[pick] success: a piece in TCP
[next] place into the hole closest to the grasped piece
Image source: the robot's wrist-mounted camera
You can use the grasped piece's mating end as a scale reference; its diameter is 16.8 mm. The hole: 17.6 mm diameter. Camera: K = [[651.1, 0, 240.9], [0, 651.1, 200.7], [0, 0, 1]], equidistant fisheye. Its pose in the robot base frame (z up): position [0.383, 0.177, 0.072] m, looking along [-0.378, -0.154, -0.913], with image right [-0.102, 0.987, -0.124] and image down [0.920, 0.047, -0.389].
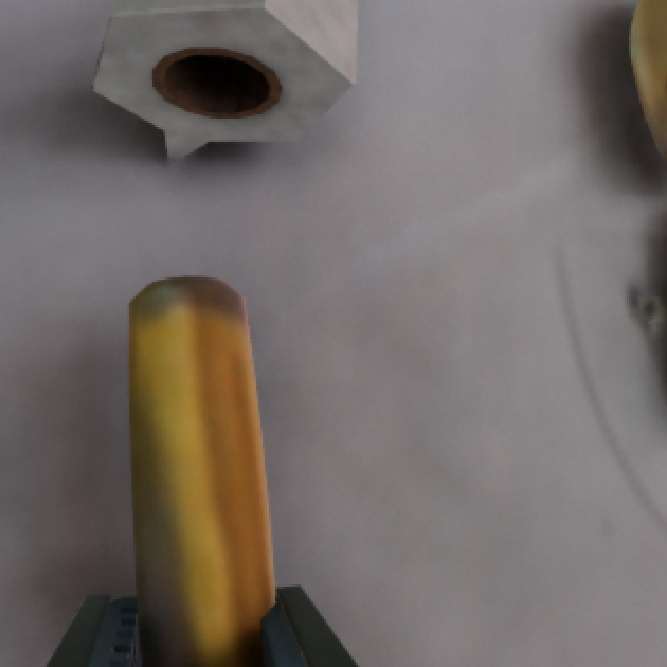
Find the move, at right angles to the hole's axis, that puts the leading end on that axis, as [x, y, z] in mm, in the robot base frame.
[0.0, -0.5, -2.5]

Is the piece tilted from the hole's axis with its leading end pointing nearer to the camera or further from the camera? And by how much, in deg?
nearer, 1.2°

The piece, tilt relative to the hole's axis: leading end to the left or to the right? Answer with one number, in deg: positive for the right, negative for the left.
-7.8

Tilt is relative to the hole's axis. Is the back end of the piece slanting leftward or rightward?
It slants rightward.

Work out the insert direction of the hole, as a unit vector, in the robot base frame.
[-1.00, 0.00, 0.00]

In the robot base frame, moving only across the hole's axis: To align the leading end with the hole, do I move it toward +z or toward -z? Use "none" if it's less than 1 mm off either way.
-z

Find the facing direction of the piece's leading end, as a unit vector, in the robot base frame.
[-0.99, -0.13, 0.05]

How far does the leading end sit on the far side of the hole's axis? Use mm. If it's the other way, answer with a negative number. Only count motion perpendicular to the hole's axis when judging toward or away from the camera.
-2.5
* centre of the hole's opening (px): [216, 86]
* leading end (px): [188, 284]
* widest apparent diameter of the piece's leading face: 97 px
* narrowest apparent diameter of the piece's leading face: 22 px
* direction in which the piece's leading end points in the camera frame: [-0.03, -0.94, 0.35]
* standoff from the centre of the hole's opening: 33.5 mm
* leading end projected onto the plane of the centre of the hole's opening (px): [217, 77]
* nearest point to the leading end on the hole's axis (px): [188, 288]
